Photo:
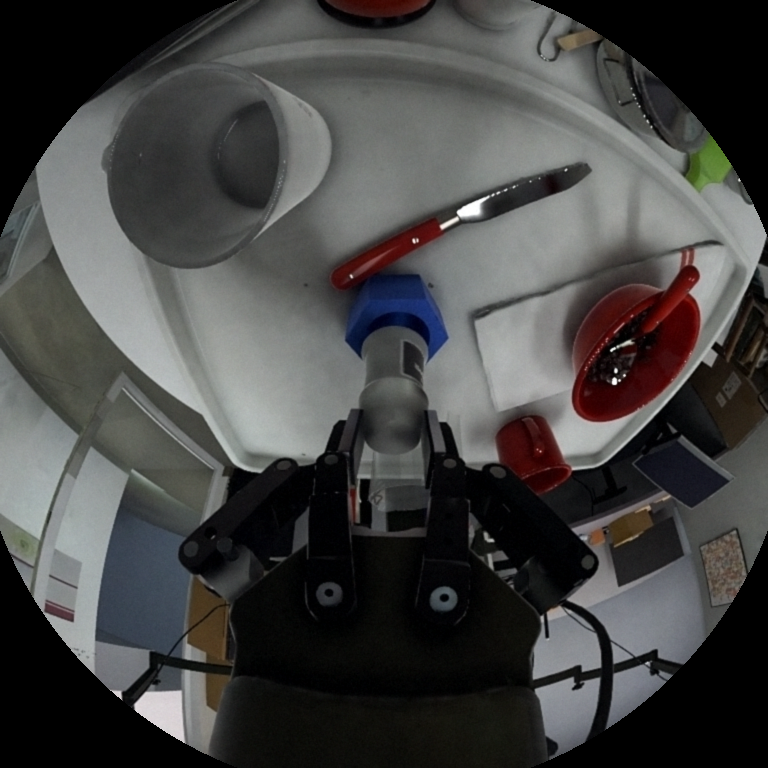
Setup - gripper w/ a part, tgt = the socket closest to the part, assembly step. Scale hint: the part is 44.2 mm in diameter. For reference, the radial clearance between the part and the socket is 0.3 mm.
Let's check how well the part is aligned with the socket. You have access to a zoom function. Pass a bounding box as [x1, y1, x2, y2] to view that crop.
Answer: [290, 280, 520, 510]
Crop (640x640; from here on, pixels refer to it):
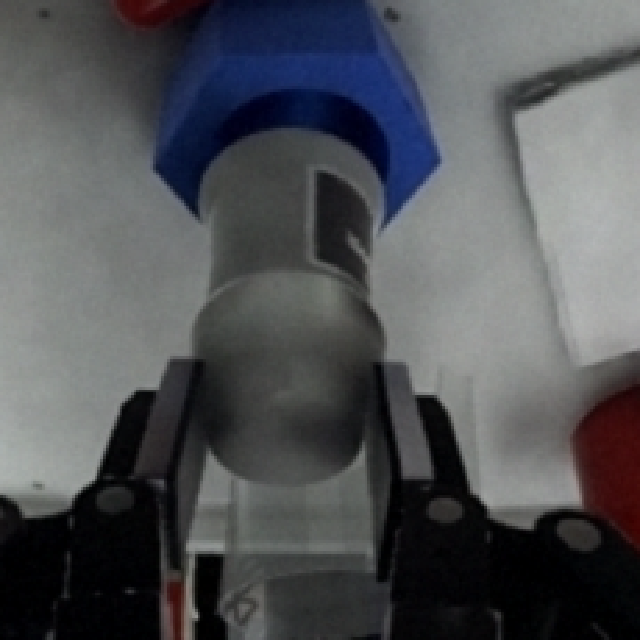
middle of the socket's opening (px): [298, 165]
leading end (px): [291, 202]
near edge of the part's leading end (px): [285, 126]
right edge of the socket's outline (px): [389, 159]
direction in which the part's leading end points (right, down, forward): [0.05, -0.71, 0.70]
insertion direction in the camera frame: [-0.02, -0.73, 0.69]
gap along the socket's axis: 9.0 mm
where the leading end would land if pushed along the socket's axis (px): [290, 179]
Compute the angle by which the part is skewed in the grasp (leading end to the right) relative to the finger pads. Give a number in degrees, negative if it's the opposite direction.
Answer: 0
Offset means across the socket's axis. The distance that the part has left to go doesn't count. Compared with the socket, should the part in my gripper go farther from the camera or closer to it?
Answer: It should go closer to the camera.
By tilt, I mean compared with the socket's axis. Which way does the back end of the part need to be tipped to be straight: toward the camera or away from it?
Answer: The back end needs to be tipped away from the camera.
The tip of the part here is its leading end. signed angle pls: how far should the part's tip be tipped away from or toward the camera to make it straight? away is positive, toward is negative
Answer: -2°
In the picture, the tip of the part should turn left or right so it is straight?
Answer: left
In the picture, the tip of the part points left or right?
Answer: right
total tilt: 4°
